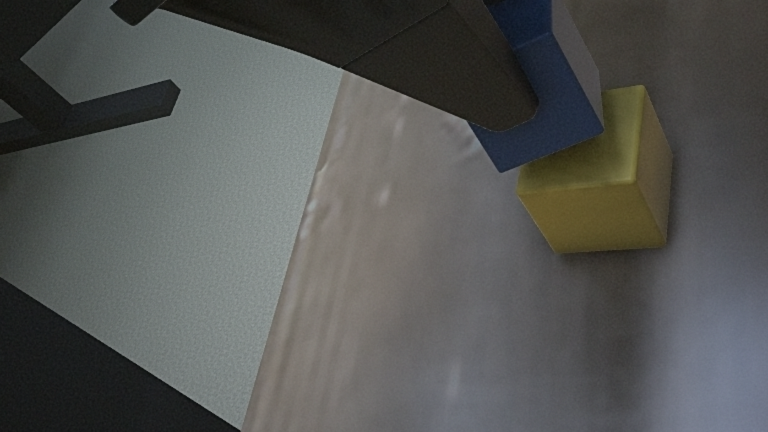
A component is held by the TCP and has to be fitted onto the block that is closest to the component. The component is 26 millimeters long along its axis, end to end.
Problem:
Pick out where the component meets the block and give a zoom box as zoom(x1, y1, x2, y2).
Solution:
zoom(340, 0, 670, 330)
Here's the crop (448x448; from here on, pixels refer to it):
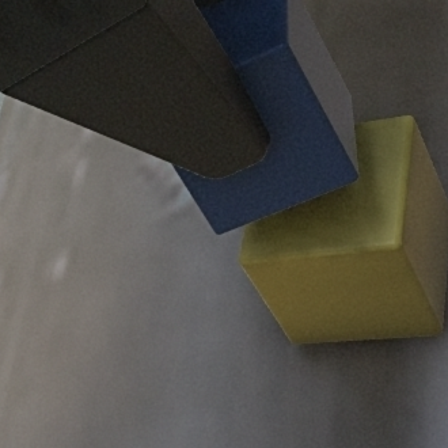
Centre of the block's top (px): [324, 187]
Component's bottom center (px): [286, 165]
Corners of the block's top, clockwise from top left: [258, 135], [414, 111], [400, 246], [235, 262]
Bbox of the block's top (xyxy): [235, 111, 414, 262]
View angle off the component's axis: 60 degrees
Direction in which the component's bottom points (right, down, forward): [0.52, 0.70, 0.48]
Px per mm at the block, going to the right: 6.2
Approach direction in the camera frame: [0.47, 0.55, 0.69]
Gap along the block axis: 8 mm
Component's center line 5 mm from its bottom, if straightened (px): [275, 146]
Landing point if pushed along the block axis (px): [301, 194]
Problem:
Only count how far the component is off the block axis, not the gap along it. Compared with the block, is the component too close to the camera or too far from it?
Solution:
Too far
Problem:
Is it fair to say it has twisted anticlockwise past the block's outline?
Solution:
Yes
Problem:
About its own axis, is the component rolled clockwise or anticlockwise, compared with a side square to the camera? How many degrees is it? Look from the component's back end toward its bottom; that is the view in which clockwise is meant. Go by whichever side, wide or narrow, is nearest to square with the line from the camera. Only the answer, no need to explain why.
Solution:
Clockwise, 15 degrees
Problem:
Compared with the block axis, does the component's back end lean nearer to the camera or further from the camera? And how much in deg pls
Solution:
Further, 15 degrees
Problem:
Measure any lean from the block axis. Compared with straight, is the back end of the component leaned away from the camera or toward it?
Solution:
Away from the camera
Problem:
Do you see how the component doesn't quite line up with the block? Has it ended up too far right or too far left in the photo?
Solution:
It's ended up too far left.
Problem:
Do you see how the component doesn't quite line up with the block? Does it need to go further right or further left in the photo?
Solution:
It needs to go further right.
